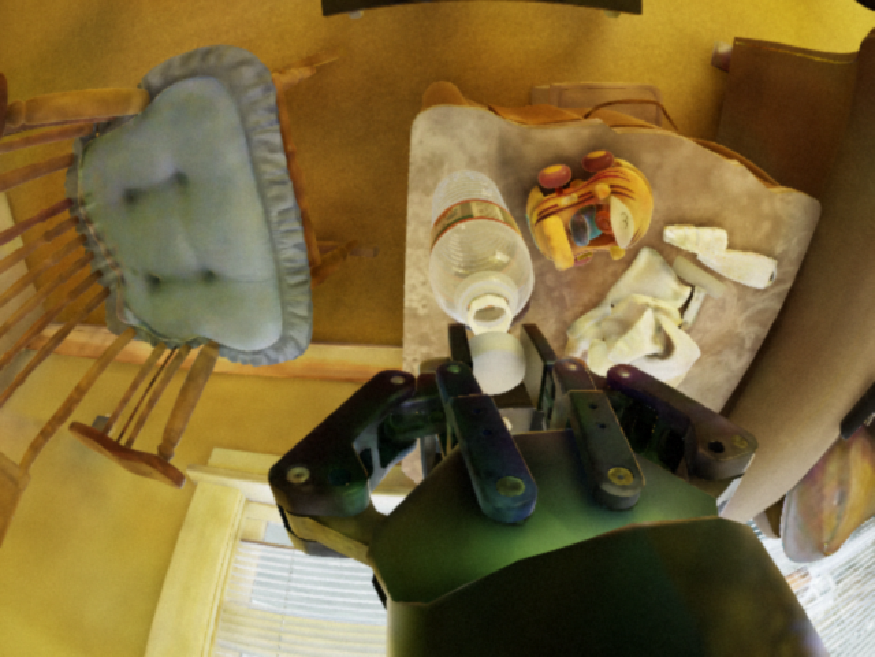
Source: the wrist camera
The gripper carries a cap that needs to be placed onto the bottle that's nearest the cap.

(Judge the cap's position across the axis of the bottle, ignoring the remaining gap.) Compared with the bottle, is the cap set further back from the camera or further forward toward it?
Further forward
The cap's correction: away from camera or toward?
Away from the camera.
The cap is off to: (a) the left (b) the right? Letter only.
a
